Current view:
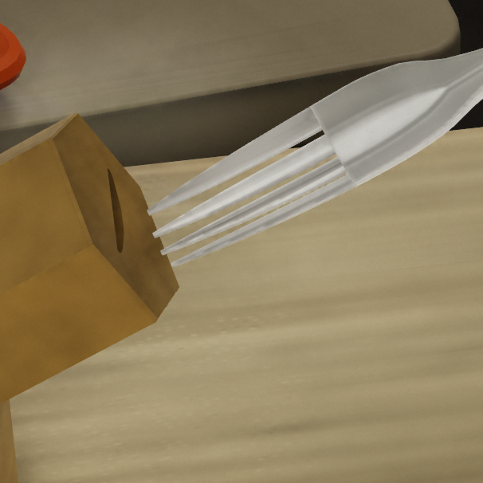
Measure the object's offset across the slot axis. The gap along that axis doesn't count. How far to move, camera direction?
2.1 mm away from the camera.
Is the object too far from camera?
No
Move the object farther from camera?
Yes
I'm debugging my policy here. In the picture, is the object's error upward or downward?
Downward
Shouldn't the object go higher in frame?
Yes
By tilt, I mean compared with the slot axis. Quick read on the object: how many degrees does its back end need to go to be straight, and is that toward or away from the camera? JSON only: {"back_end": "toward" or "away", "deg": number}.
{"back_end": "toward", "deg": 13}
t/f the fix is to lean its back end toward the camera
true
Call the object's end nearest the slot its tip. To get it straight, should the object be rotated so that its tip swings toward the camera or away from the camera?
Away from the camera
